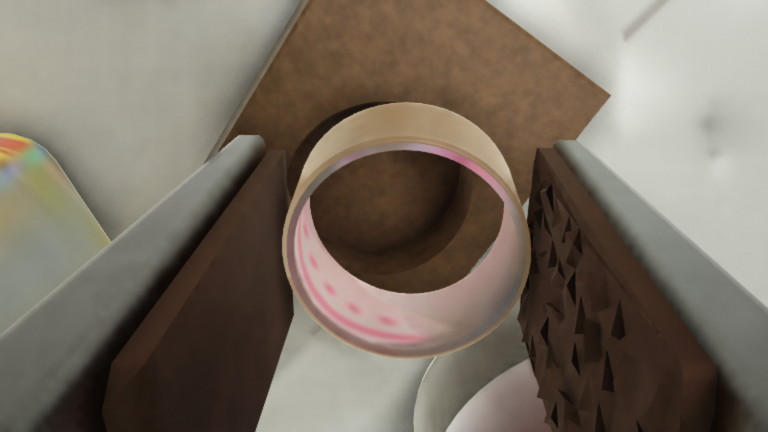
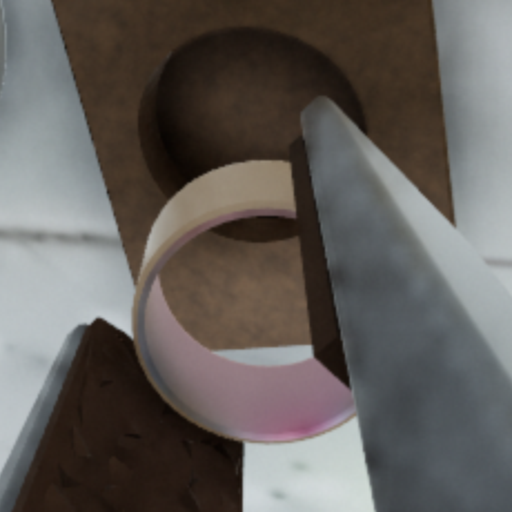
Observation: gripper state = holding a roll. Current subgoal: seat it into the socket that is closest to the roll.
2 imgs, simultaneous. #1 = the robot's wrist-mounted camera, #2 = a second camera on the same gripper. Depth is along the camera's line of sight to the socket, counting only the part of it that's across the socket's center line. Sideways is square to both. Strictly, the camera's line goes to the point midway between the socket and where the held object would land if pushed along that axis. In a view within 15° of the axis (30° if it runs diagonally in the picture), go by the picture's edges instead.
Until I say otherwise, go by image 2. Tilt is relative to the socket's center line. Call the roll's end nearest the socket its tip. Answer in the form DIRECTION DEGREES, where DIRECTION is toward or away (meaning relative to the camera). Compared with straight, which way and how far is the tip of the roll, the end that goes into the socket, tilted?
away 8.5
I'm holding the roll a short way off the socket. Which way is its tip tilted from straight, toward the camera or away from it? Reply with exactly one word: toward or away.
away
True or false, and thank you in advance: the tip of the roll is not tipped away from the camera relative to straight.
False
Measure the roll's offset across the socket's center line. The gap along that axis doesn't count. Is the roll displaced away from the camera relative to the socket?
Yes
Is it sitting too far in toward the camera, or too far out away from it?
Too far out away from it
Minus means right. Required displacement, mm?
10.1 mm
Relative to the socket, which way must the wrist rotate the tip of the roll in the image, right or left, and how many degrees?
Right, 6.8 degrees
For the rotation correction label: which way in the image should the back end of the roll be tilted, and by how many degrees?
Left, 6.8°
